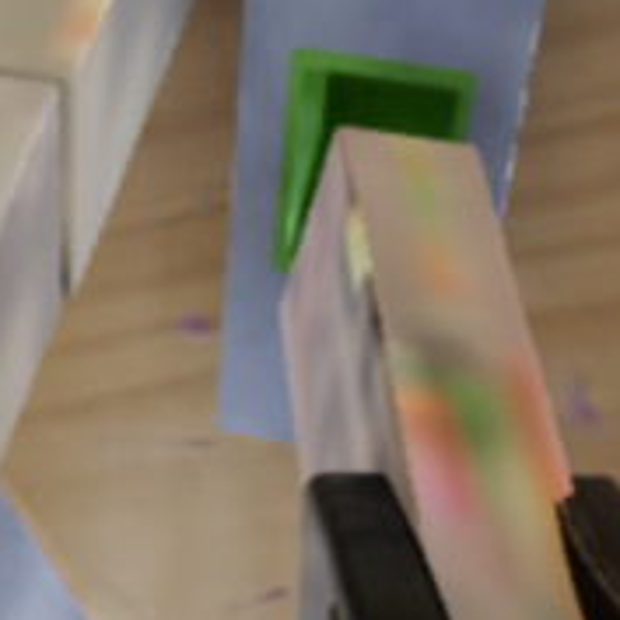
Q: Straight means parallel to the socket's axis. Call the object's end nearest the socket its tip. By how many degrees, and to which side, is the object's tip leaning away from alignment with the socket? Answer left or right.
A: 14 degrees, left
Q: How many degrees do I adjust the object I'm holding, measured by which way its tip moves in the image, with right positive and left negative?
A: 14°
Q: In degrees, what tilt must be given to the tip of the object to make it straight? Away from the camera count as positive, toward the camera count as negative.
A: -5°
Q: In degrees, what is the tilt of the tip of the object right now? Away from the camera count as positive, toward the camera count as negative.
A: +5°
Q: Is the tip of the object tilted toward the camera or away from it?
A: away
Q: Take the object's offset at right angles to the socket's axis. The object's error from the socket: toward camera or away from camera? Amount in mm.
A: Away from camera, 1 mm.
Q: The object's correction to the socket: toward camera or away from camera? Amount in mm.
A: Toward camera, 1 mm.
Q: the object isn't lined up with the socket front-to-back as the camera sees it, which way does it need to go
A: forward, toward the camera
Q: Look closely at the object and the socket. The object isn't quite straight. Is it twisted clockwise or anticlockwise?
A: clockwise
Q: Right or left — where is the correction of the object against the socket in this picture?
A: Left
